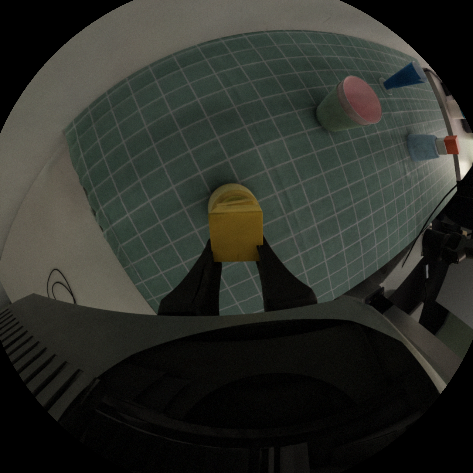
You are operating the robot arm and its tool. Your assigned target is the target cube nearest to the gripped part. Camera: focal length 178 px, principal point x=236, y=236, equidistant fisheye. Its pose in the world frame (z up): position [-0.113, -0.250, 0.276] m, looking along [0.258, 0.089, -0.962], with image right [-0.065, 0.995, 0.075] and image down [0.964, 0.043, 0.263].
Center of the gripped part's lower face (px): x=239, y=225
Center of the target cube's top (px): x=237, y=222
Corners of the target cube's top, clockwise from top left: x=215, y=206, x=254, y=200, x=259, y=236, x=222, y=243
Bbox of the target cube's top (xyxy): [215, 200, 259, 243]
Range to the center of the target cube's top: 16.2 cm
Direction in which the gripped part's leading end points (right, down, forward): [0.07, -0.30, 0.95]
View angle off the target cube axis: 12 degrees
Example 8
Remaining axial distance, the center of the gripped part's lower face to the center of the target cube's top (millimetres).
Can't tell exactly from nearly end-on: about 3 to 20 mm. A look from the side would settle it.
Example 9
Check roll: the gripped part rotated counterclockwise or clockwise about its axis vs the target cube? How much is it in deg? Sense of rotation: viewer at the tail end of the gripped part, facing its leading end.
Clockwise, 6 degrees
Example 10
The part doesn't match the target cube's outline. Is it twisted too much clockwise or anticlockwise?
clockwise
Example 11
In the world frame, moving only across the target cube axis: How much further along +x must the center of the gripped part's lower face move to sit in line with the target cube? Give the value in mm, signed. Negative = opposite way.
-0.5
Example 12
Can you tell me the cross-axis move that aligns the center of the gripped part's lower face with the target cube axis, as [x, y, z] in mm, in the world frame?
[-0.5, 0.1, 0.0]
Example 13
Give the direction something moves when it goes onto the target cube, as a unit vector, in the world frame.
[0.00, 0.00, -1.00]
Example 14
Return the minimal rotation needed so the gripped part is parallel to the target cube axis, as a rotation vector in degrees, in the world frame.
[-8, -3, 0]
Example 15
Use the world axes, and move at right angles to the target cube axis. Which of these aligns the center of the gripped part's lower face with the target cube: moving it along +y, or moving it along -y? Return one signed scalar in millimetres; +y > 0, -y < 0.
0.1
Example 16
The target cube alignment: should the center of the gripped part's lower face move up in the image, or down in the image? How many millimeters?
Up, 0.5 mm
